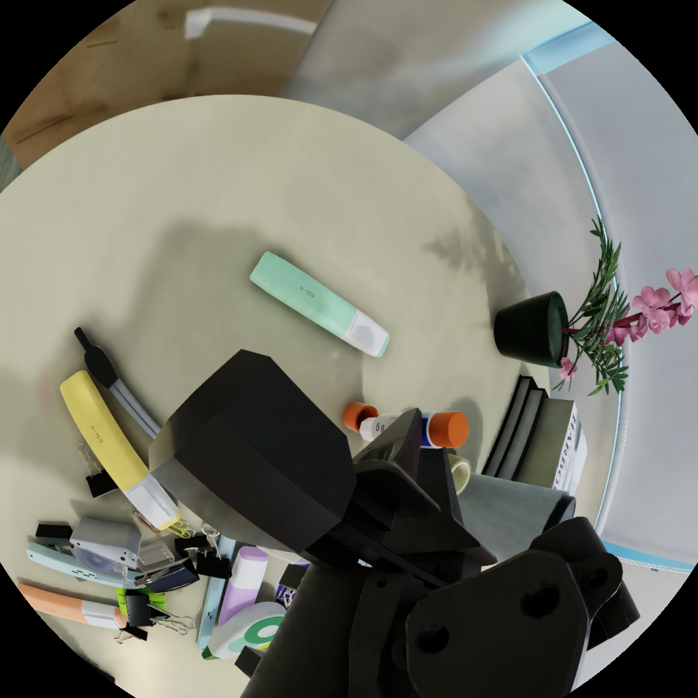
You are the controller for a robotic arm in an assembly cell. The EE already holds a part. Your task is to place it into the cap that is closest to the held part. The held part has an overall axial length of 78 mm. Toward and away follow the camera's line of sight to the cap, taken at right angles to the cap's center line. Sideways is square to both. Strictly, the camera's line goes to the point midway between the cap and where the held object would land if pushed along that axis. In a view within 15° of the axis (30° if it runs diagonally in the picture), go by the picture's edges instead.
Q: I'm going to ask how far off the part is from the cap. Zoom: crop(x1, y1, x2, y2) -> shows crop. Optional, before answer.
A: crop(310, 370, 410, 470)
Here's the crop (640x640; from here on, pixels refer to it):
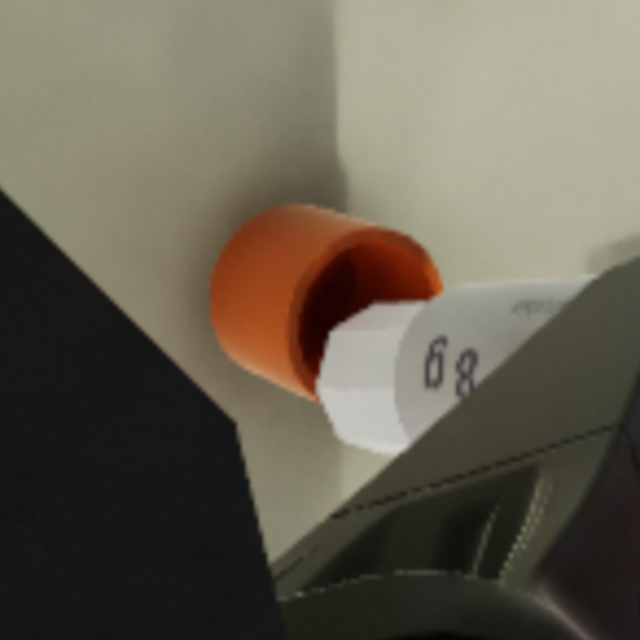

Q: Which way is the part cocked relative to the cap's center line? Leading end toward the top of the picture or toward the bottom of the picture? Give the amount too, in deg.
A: Down, 12.1°

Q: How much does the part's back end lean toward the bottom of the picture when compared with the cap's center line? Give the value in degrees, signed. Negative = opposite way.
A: -12.1

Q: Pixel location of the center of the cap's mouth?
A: (368, 320)

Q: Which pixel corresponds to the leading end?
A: (379, 379)

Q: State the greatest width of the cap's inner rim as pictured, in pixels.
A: 163 px

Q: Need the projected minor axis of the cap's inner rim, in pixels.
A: 132 px

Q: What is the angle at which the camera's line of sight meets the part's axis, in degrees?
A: 35.5°

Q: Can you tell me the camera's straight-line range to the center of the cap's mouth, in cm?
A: 20.5 cm

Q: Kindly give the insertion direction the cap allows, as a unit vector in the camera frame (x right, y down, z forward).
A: [-0.50, 0.01, 0.87]

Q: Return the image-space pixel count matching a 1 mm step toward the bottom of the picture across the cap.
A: 8.8

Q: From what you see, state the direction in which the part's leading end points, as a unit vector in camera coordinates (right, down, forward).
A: [-0.52, 0.22, 0.83]

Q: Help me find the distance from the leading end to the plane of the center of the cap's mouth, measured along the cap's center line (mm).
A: 4.2 mm

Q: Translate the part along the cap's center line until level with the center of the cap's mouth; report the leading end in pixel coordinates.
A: (359, 370)

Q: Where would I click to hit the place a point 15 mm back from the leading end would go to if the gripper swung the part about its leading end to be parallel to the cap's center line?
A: (460, 411)
